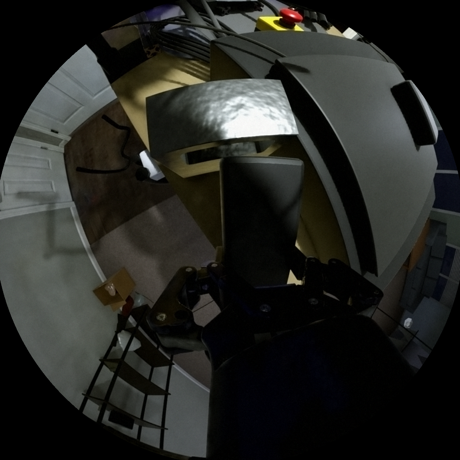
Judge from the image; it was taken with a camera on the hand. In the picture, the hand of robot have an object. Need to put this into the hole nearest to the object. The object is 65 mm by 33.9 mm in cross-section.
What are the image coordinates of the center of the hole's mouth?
(227, 151)

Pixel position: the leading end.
(260, 156)

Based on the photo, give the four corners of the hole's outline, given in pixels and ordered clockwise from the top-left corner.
(178, 154), (277, 139), (262, 152), (187, 165)

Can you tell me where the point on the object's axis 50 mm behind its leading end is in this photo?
(259, 215)

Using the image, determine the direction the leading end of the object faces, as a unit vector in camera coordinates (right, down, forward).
[-0.02, -0.91, -0.41]

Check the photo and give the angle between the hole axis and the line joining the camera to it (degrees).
75°

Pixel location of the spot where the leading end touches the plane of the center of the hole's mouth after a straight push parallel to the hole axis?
(258, 147)

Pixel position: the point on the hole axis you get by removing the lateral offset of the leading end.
(229, 161)

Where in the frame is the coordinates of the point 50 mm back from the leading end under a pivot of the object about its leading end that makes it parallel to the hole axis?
(271, 217)

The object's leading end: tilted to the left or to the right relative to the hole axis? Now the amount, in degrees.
Right, 11°

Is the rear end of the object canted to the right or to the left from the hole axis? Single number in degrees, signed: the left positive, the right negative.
11

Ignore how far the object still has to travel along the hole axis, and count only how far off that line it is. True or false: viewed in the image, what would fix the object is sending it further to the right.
False

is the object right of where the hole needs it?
yes

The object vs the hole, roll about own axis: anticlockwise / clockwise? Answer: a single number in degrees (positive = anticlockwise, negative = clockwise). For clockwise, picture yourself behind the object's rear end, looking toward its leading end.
1

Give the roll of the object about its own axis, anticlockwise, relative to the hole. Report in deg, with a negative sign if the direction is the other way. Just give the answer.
1

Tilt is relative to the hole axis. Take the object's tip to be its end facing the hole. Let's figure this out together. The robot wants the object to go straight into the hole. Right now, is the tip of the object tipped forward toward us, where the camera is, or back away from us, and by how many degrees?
Forward toward us, 10 degrees.

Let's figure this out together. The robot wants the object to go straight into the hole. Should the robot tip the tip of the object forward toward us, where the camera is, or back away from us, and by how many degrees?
Back away from us, 10 degrees.

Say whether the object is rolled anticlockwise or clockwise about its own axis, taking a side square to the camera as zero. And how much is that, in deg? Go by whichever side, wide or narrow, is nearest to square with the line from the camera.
Clockwise, 16°
